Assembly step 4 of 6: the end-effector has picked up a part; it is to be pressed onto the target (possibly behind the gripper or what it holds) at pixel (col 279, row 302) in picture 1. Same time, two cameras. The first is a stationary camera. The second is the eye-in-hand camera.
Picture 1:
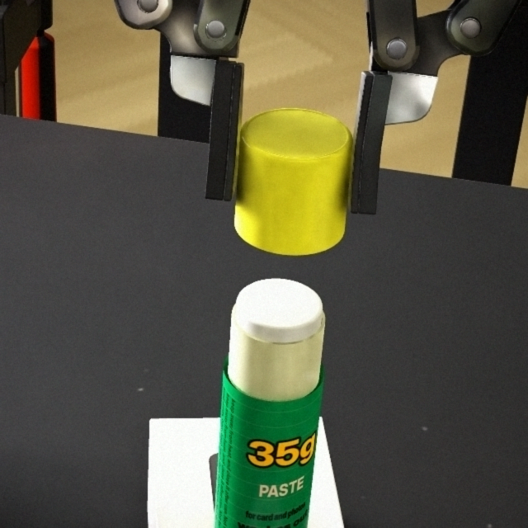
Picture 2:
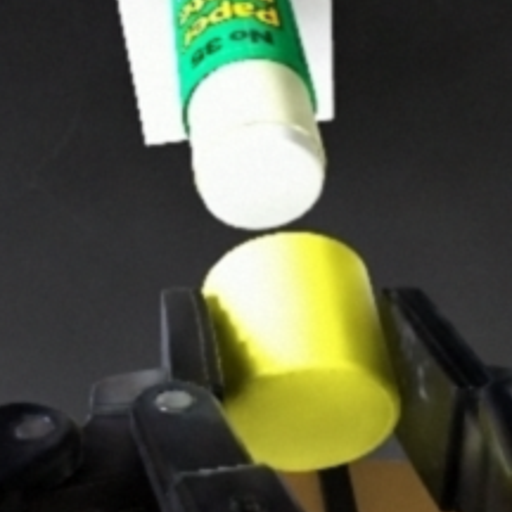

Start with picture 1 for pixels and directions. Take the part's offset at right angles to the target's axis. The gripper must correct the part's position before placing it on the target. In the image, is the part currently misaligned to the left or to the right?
To the right
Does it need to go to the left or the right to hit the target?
left
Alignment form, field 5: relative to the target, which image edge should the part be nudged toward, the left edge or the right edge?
Left edge
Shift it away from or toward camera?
Away
